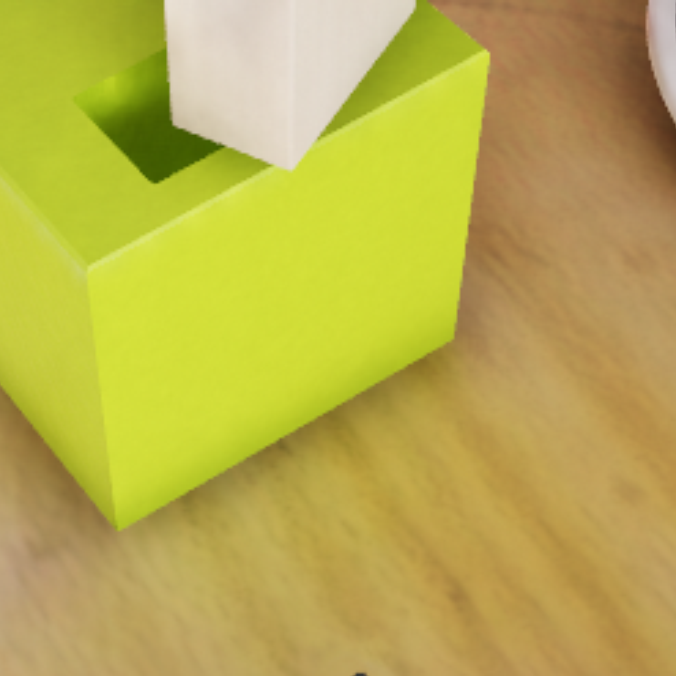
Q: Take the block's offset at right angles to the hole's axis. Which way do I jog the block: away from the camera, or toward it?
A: toward
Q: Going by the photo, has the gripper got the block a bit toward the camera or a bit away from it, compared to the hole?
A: A bit away from the camera, 1 mm.
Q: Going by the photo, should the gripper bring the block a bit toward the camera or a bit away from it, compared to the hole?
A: A bit toward the camera, 1 mm.
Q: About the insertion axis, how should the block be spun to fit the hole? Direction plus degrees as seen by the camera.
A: CW 24°
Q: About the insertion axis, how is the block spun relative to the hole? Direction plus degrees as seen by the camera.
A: CCW 24°
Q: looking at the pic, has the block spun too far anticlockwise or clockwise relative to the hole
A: anticlockwise
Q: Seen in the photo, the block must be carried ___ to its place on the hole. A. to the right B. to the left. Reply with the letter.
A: B
